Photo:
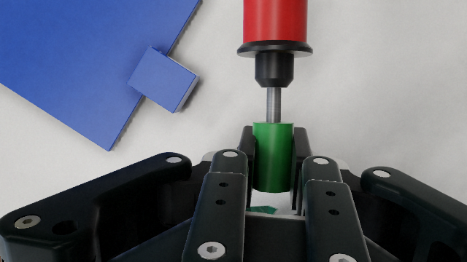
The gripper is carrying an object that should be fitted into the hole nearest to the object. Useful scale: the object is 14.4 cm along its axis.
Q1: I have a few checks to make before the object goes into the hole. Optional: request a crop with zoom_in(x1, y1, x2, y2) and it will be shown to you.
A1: zoom_in(130, 22, 370, 262)
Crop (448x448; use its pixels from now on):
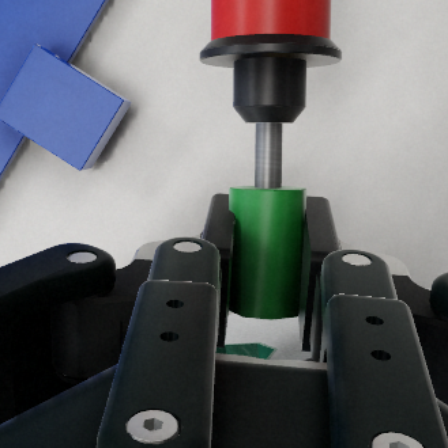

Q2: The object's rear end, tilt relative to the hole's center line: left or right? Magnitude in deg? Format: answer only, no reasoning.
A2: 9.4° right

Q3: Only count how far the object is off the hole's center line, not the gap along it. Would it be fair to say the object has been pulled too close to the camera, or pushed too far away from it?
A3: pulled

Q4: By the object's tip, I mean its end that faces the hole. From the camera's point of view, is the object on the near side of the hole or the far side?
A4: The near side.

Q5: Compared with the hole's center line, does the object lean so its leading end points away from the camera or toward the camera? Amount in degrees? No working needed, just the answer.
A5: 1.0° away

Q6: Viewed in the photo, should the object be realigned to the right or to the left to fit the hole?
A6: Left

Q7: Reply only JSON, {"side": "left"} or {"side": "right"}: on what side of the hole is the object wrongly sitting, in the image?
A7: {"side": "right"}

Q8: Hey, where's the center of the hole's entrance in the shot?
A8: (228, 356)

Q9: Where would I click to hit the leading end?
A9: (266, 310)

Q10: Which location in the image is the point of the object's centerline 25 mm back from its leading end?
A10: (267, 200)

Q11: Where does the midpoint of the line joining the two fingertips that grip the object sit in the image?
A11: (267, 232)

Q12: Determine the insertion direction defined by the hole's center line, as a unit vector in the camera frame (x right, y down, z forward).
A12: [0.16, 0.99, 0.06]

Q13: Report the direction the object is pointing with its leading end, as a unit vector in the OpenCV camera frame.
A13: [-0.01, 1.00, 0.08]

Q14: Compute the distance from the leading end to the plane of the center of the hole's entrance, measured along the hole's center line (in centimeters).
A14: 1.05

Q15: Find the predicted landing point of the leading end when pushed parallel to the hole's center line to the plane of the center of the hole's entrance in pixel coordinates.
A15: (273, 356)
